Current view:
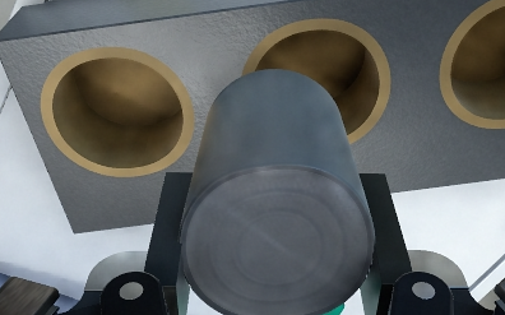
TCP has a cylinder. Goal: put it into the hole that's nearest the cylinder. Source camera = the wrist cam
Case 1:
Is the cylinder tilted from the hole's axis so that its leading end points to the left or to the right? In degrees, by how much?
0.4° right

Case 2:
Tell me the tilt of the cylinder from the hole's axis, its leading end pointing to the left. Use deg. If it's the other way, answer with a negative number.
-0.4

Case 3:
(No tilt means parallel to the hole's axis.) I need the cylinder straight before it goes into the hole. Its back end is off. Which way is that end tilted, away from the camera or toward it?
Toward the camera.

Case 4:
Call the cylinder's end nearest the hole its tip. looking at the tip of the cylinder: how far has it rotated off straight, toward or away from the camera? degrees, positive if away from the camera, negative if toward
+7.2°

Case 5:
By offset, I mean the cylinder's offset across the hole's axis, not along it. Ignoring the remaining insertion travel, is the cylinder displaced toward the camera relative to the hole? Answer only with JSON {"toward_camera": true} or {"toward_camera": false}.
{"toward_camera": false}
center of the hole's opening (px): (315, 90)
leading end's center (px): (274, 133)
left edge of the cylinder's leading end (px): (206, 142)
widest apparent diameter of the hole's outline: 129 px
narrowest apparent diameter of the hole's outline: 113 px
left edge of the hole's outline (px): (250, 98)
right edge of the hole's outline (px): (380, 81)
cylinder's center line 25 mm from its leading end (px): (275, 171)
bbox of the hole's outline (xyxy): [251, 29, 379, 144]
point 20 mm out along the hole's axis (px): (321, 119)
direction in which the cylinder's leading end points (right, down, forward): [-0.03, -0.45, 0.89]
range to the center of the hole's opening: 20.7 cm
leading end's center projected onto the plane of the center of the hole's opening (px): (271, 98)
